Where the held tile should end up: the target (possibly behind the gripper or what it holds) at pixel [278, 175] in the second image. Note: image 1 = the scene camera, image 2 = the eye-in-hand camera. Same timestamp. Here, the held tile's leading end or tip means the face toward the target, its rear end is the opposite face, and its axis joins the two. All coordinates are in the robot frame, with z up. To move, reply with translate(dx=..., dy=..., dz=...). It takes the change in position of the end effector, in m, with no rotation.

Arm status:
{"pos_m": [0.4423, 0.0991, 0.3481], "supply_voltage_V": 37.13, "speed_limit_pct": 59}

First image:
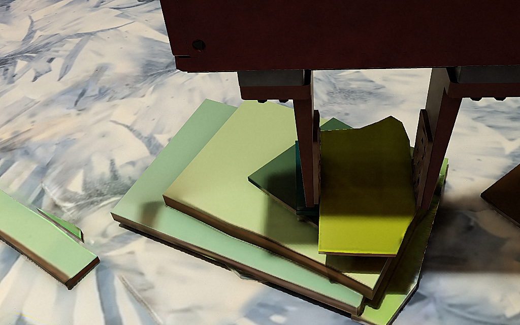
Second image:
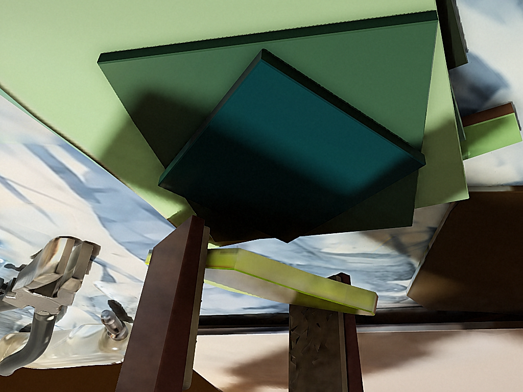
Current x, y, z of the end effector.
[0.4423, 0.0991, 0.3481]
